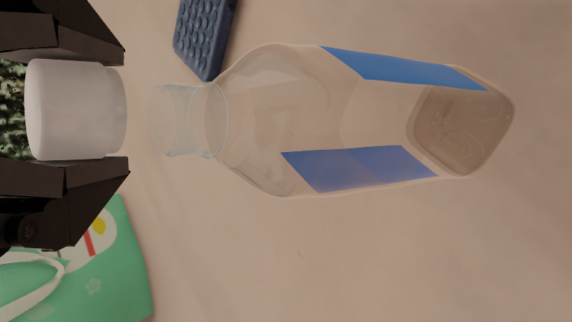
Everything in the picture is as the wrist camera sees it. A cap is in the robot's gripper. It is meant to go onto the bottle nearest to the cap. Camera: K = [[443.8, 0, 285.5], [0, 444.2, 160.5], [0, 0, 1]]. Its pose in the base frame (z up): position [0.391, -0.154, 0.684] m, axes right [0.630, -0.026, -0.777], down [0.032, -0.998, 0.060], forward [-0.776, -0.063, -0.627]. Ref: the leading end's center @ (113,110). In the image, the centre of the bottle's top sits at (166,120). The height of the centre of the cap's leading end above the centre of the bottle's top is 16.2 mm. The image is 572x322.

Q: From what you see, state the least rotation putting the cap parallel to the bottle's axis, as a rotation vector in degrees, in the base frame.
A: [0, 1, 0]
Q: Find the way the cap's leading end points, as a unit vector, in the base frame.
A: [0.01, 0.00, -1.00]
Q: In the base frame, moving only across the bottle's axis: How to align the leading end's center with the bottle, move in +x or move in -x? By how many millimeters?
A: +x, 7 mm
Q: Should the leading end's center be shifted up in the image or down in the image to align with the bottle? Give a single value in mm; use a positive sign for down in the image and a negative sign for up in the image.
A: 3
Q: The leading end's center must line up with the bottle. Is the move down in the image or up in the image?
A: Down
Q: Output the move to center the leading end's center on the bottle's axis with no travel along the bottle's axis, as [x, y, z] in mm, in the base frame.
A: [6.5, -3.5, 0.0]
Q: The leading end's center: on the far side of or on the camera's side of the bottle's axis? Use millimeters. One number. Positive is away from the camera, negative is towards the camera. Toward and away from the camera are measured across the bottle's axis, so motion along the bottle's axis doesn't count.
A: 7
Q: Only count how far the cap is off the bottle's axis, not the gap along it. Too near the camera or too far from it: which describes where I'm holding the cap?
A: Too far from it.
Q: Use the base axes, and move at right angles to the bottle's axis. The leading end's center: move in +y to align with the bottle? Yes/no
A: No
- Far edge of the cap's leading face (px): (100,111)
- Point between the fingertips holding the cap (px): (89,112)
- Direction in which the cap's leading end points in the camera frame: [0.78, -0.06, 0.62]
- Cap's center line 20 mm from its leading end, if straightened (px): (48,110)
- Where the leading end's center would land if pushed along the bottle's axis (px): (158,111)
